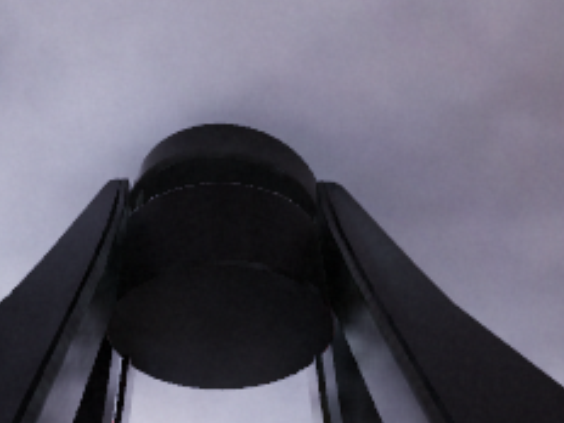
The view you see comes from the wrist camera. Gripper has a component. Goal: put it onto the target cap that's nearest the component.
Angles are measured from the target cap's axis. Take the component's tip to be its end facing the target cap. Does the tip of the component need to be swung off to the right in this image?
Yes.

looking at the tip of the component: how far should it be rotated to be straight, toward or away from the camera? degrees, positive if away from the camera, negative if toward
+8°

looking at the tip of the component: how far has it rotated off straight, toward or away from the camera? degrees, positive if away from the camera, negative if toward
-8°

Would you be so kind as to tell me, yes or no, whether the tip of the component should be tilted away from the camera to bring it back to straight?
Yes
